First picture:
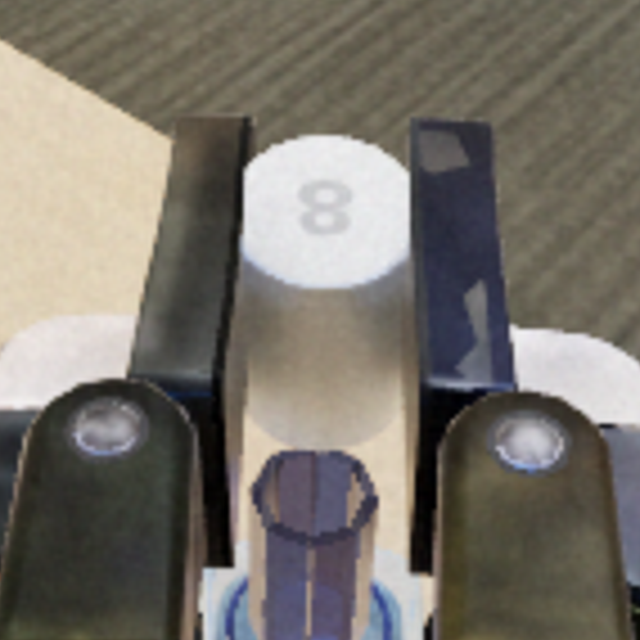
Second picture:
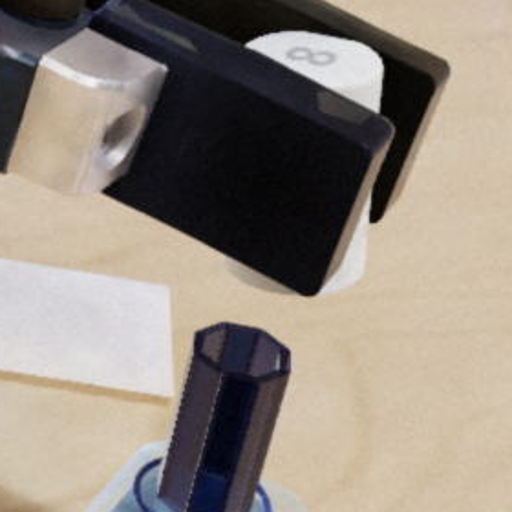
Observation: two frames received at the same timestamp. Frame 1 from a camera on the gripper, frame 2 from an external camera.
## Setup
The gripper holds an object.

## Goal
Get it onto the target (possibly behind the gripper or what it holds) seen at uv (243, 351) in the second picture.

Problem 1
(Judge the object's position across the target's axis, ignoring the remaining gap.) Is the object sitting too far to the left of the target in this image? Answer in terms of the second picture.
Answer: No
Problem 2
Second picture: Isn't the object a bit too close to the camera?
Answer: Yes
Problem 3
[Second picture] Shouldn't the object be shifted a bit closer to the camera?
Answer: No
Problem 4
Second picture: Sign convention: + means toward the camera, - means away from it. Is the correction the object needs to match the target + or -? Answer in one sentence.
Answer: The correction is -.
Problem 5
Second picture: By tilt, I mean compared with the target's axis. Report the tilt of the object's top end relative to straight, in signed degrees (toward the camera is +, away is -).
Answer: -3°
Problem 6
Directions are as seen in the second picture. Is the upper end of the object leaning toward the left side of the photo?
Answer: Yes
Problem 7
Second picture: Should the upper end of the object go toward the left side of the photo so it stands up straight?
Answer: No
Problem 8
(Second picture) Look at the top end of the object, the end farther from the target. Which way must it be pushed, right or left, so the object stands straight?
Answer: Right
